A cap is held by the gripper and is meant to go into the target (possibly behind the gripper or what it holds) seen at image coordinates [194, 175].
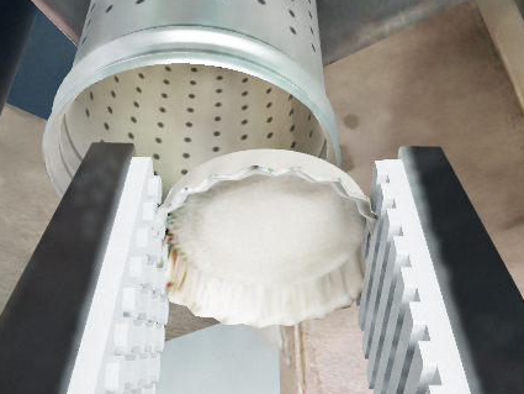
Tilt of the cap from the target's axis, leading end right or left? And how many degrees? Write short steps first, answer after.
Leading end at [265, 220]
10 mm back along its center line: [266, 288]
If it were straight, that would be at [266, 292]
The difference has a component of 1.1 px left
At about 8.95 px/mm, that's 1.1 / 8.95 = 0.1 mm
Its back end leans asin(0.1 / 10) = 1° that way, so its leading end points right
Final answer: Right, 1°
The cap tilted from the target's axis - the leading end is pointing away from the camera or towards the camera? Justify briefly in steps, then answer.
If it were straight, the cap would be seen about 53° from end-on
It's seen about 49° from end-on
Its back end leans 53 - 49 = 4° towards the camera, so its leading end points away from the camera
Final answer: Away
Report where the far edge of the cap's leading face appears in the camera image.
[259, 282]
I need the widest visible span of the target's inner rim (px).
289 px
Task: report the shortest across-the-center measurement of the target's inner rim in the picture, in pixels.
190 px
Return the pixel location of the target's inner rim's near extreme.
[190, 61]
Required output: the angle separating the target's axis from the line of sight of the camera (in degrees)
49°
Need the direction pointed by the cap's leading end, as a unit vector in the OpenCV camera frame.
[-0.01, -0.72, 0.69]
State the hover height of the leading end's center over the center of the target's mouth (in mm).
7.4 mm
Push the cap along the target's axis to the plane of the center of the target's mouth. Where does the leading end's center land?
[264, 174]
